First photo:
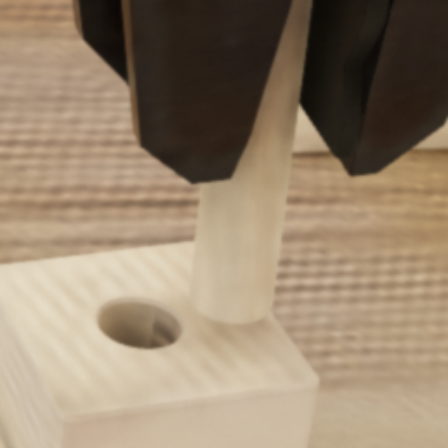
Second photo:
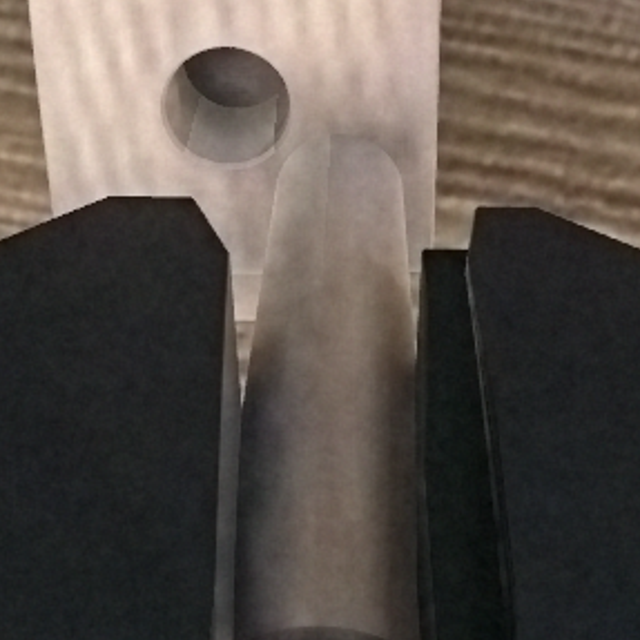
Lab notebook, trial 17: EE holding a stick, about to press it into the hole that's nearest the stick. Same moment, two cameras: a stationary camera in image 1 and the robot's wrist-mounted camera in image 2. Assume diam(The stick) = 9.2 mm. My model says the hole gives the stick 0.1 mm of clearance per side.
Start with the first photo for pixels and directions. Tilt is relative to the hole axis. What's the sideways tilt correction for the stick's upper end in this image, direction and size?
Right, 2°
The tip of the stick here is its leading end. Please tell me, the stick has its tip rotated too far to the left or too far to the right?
Too far to the right.
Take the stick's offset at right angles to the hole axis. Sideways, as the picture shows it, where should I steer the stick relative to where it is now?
Further left
